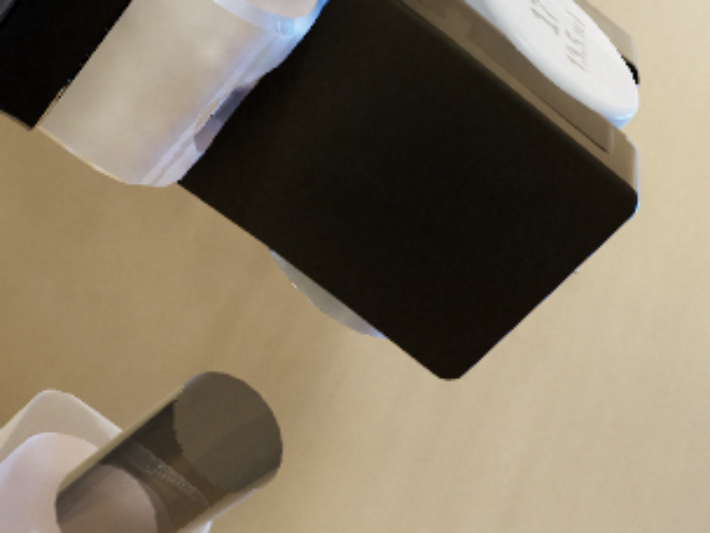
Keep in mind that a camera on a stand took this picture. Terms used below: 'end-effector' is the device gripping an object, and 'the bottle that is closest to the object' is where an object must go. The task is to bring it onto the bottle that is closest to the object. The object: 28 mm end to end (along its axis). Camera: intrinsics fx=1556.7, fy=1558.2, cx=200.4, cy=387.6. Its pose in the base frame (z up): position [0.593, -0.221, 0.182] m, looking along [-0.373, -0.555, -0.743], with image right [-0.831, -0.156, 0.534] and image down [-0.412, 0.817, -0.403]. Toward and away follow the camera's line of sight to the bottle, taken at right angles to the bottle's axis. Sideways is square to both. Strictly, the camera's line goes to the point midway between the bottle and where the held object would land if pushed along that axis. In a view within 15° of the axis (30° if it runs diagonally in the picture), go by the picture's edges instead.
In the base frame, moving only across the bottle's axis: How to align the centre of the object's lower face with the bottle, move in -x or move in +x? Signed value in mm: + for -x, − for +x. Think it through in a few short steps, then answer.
Move down in the image ≈ 6.9 mm, along [-0.82, 0.57, 0.00]
Move away from the camera ≈ 2.3 mm, along [-0.57, -0.82, 0.00]
x: 6.9 × -0.82 + 2.3 × -0.57 = -7.0 mm
Answer: 7.0
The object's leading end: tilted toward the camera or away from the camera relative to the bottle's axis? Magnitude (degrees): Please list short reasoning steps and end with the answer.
Leading end at (336, 259)
20 mm back along its center line: (496, 99)
If it were straight, that would be at (492, 138)
The difference has a component of 33.5 px away from the camera
At about 7.4 px/mm, that's 33.5 / 7.4 = 4.5 mm
Its back end leans asin(4.5 / 20) = 13° that way, so its leading end points toward the camera
Answer: toward, 13°
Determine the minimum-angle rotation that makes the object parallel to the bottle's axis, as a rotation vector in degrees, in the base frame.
[-15, 2, 0]
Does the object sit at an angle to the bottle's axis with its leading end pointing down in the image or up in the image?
down
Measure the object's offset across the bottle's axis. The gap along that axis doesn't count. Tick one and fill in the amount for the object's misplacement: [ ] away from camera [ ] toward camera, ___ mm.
Toward camera, 2.3 mm
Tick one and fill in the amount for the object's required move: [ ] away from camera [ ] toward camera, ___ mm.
Away from camera, 2.3 mm
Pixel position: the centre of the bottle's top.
(229, 431)
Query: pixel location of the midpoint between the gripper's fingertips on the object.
(552, 201)
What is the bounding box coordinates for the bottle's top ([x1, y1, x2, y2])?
[173, 371, 283, 493]
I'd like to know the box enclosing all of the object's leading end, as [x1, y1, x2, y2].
[256, 183, 412, 339]
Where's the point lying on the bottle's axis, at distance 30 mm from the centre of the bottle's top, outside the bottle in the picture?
(421, 296)
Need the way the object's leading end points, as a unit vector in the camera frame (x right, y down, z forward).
[-0.58, 0.58, 0.57]
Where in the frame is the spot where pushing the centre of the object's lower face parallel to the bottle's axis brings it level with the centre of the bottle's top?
(174, 385)
